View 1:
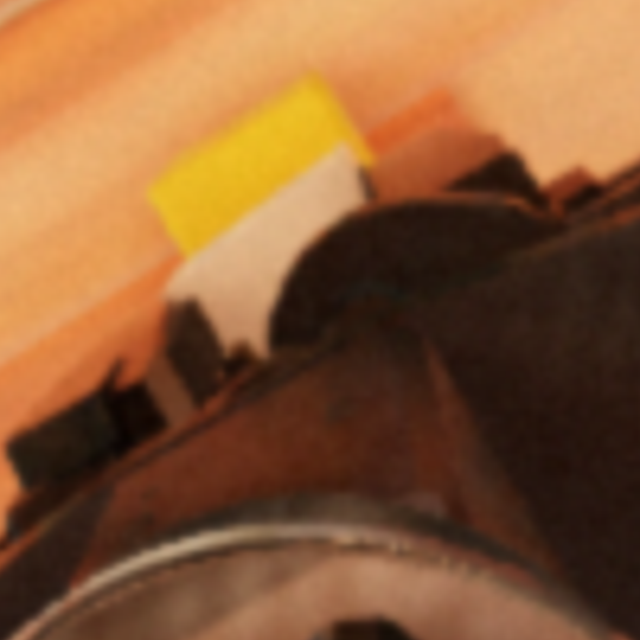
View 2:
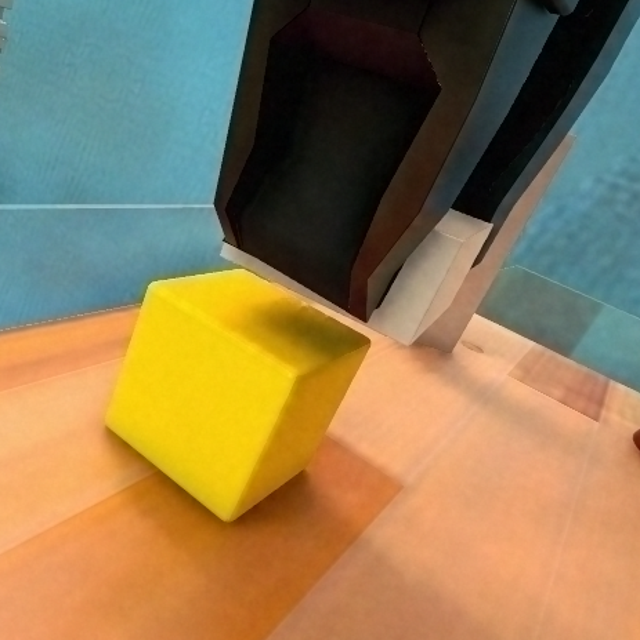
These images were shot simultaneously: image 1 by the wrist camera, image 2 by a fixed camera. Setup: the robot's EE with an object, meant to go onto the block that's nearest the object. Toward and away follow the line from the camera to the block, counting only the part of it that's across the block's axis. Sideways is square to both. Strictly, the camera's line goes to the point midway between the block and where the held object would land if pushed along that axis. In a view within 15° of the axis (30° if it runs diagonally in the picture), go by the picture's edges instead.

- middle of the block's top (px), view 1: (283, 224)
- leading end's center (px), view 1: (326, 291)
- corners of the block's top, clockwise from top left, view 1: (141, 190), (315, 80), (429, 259), (252, 370)
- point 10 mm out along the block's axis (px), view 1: (281, 239)
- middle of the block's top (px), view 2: (265, 310)
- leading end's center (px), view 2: (340, 283)
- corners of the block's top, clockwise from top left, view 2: (145, 279), (241, 265), (377, 339), (300, 375)
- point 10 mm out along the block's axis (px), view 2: (289, 256)
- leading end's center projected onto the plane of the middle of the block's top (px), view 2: (315, 335)
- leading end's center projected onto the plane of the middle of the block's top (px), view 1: (326, 274)
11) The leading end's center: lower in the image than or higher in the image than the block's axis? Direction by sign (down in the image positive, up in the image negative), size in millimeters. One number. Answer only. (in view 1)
6.9
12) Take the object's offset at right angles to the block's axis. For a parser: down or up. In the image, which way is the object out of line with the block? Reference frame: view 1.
down
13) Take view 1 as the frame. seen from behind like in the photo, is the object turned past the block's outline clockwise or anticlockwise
anticlockwise
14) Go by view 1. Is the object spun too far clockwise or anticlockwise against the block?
anticlockwise
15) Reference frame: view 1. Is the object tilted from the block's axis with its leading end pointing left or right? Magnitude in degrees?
1 degree right
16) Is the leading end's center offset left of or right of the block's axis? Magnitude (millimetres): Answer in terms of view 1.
6.0 mm right
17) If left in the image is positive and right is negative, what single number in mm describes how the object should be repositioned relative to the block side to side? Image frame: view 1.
+6.0 mm
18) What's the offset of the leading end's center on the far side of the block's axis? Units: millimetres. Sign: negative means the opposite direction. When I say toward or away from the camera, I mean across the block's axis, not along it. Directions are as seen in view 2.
-2.0
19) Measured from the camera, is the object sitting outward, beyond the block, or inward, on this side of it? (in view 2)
Inward
